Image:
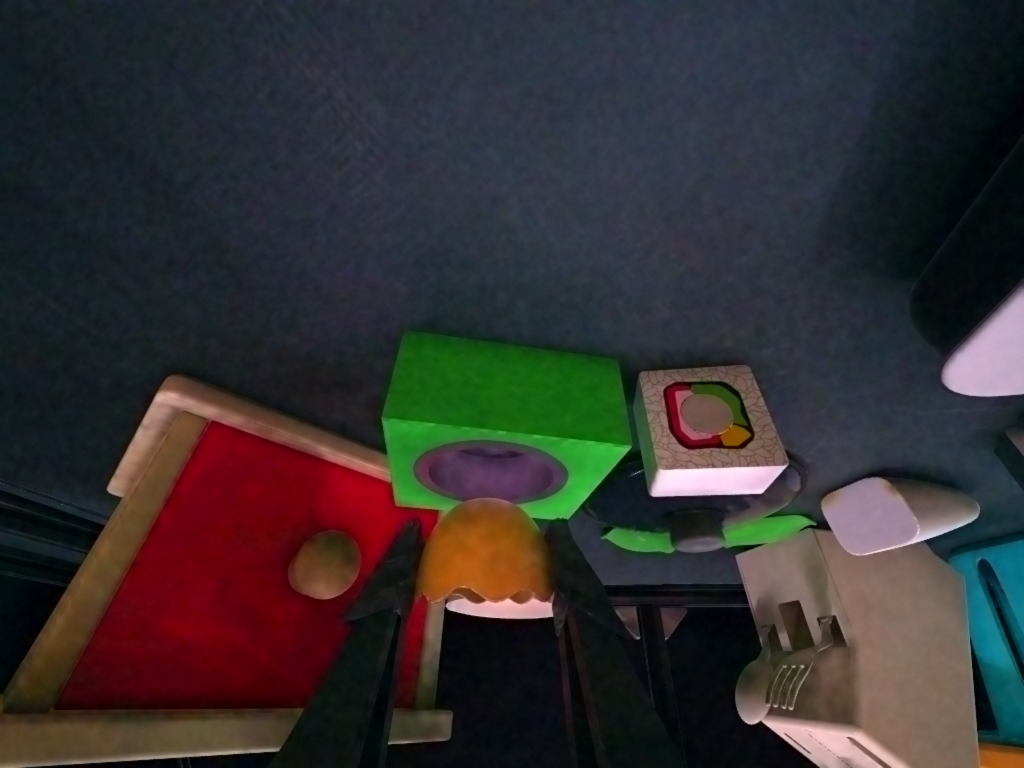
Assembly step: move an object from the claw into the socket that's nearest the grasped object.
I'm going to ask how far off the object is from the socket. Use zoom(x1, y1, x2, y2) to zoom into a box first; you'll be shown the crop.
zoom(360, 390, 630, 660)
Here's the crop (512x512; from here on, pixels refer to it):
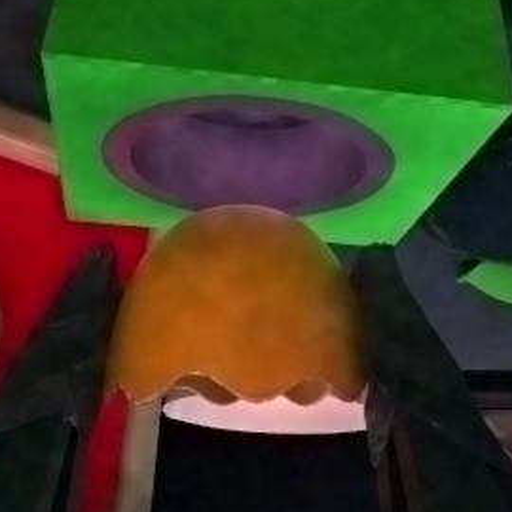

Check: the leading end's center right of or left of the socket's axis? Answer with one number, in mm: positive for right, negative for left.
-0.4

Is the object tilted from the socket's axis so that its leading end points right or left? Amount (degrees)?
left, 1°

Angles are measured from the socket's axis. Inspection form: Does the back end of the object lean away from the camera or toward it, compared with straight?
The back end leans 7° away from the camera.

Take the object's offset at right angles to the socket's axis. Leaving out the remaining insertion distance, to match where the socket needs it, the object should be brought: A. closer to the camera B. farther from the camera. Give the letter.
A

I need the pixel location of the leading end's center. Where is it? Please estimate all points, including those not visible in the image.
(243, 208)

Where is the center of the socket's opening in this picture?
(248, 166)

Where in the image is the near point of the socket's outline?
(252, 110)

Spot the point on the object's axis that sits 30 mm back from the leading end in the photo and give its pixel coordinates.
(235, 397)

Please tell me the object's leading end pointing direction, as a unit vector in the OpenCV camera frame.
[0.01, -0.87, 0.49]

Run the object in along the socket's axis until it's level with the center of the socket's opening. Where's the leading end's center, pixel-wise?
(245, 172)
